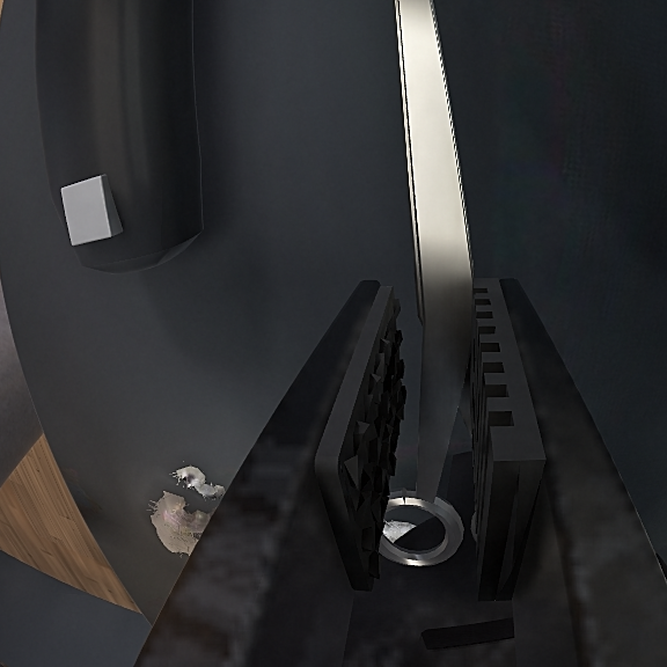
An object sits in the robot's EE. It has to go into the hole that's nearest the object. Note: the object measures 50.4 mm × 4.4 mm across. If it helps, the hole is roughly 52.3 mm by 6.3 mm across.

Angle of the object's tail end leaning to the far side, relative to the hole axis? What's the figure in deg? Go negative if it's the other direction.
1
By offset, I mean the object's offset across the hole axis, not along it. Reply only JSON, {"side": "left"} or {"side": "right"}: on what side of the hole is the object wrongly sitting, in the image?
{"side": "left"}
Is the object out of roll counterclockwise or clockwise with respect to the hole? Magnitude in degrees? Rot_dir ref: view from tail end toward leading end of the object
6 deg clockwise
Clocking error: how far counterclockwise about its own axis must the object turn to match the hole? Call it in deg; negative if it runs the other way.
6
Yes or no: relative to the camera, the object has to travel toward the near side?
Yes
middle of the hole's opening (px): (517, 626)
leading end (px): (470, 561)
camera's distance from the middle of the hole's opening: 12.1 cm
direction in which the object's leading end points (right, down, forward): [0.12, 0.89, 0.45]
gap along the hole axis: 11.7 mm
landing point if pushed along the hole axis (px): (471, 581)
